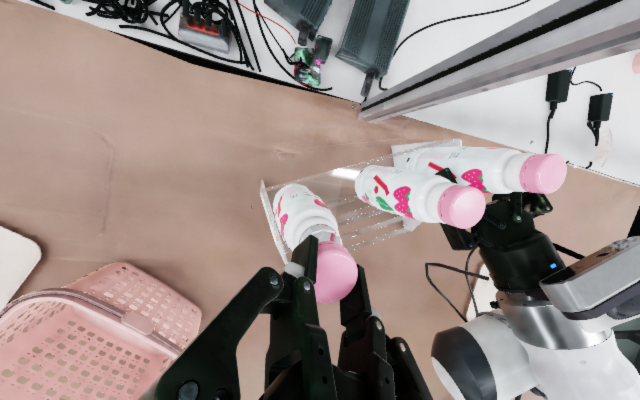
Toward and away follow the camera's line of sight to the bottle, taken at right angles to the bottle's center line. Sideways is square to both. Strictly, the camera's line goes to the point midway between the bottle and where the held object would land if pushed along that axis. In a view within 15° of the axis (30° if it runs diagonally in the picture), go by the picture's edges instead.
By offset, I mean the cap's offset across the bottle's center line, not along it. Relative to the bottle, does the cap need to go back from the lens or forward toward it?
Forward toward the lens, 3 mm.
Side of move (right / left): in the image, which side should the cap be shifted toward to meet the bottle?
Right
